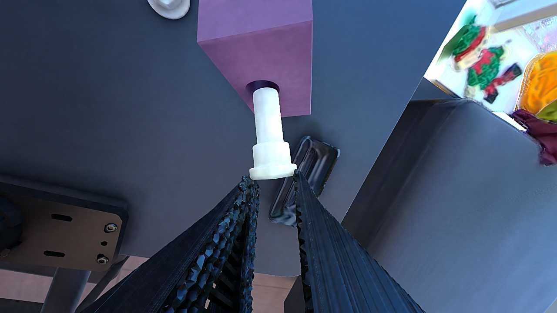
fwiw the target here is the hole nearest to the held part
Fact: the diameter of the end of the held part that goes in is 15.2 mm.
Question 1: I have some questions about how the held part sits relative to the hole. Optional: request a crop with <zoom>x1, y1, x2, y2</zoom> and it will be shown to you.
<zoom>180, 50, 340, 210</zoom>
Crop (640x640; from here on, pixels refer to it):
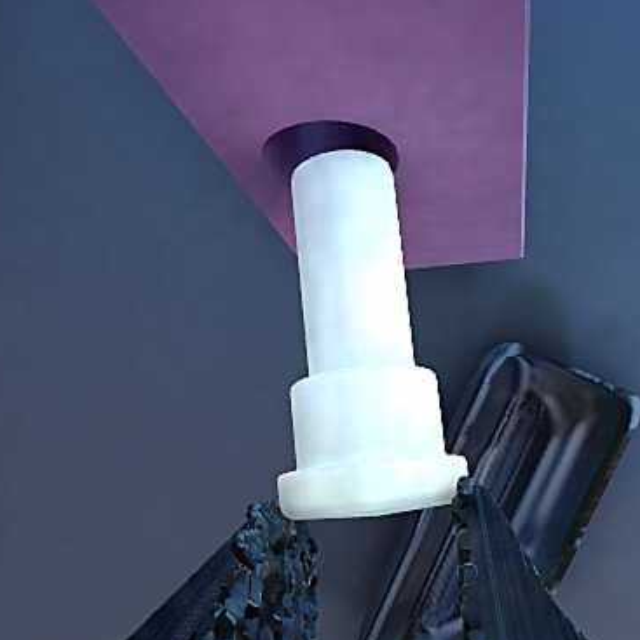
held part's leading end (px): x=341, y=173
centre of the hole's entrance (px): x=330, y=161
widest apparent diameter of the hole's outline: 138 px
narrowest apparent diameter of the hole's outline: 74 px
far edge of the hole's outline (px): x=331, y=195
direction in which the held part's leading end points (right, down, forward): [-0.11, -0.99, 0.12]
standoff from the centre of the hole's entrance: 3 mm
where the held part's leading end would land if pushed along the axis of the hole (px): x=341, y=153
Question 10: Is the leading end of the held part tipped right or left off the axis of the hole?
left
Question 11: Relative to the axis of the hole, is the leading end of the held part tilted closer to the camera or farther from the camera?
closer
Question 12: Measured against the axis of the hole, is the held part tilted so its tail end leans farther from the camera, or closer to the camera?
farther
